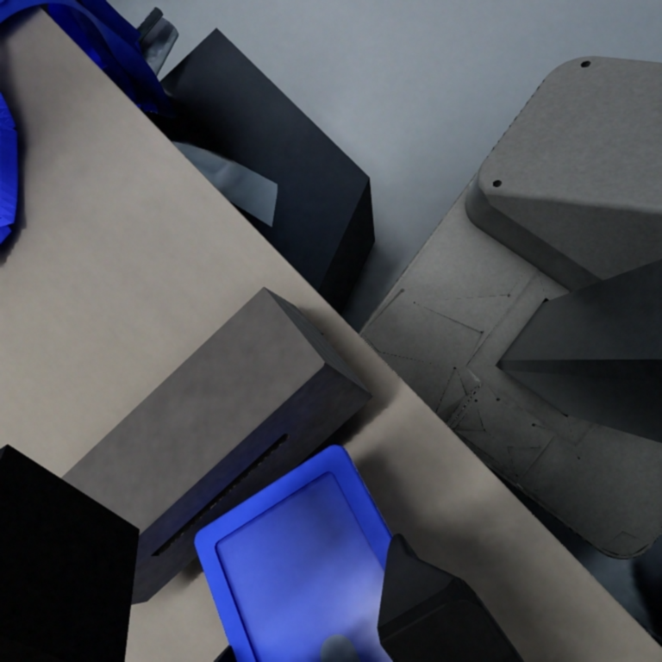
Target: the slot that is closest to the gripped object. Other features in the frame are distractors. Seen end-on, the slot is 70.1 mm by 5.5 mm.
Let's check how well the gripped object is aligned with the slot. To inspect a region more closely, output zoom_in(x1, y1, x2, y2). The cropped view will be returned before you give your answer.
zoom_in(40, 282, 420, 662)
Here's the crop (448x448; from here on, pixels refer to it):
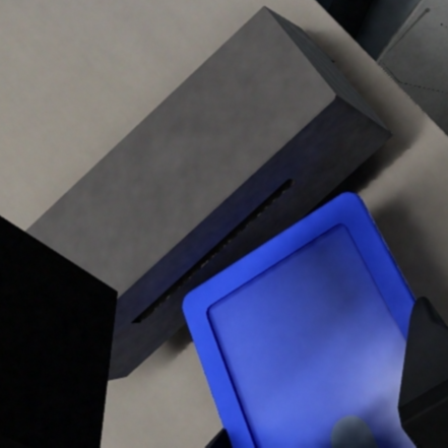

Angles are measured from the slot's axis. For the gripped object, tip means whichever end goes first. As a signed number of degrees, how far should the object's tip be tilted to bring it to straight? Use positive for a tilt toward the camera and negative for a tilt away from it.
-5.8°

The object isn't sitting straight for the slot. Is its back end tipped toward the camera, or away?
Away

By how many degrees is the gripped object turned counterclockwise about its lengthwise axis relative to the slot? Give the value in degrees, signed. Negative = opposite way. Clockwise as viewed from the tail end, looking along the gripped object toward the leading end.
-1.5

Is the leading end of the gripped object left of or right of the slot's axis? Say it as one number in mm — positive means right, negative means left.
15

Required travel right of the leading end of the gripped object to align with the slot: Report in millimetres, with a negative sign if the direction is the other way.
-15

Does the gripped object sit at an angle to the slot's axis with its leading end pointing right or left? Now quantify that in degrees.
Right, 7.2 deg

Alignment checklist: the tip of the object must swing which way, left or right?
left
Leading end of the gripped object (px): (266, 243)
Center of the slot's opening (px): (213, 252)
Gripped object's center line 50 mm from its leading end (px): (336, 404)
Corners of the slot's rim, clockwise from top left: (129, 323), (289, 178), (297, 180), (141, 322)
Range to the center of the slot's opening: 20.0 cm
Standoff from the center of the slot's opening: 7 mm
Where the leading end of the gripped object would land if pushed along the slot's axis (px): (254, 225)
